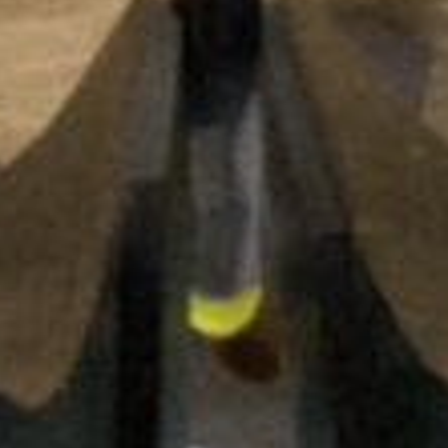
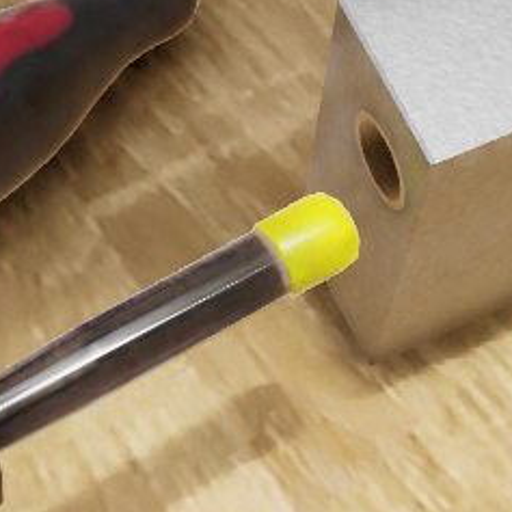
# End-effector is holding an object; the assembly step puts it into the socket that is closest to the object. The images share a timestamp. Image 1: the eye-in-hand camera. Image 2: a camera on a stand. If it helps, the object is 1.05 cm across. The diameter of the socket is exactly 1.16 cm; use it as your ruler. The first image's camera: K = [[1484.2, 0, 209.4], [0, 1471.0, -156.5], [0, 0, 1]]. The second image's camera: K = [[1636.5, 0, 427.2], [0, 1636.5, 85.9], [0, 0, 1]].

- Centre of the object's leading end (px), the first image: (218, 300)
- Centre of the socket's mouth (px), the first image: (255, 338)
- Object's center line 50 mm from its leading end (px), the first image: (217, 106)
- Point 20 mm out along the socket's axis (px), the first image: (279, 277)
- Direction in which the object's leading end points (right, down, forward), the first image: [0.01, 0.64, 0.77]
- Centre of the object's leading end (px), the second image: (343, 222)
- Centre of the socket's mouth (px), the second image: (379, 160)
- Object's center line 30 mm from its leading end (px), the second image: (136, 337)
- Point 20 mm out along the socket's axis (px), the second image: (239, 216)
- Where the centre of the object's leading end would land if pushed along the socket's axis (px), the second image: (400, 198)
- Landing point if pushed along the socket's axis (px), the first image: (210, 325)
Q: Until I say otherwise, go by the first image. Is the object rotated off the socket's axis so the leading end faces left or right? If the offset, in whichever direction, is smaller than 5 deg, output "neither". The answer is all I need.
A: Right
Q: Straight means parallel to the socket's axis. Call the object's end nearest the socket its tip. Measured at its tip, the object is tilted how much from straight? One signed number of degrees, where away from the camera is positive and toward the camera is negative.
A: +3°
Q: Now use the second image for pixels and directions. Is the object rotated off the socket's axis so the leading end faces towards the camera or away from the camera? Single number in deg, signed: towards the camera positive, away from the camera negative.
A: -5
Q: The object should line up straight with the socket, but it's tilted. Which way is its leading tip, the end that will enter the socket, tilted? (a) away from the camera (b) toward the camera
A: a
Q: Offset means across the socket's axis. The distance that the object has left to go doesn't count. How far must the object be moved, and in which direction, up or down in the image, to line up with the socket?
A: 6 mm up
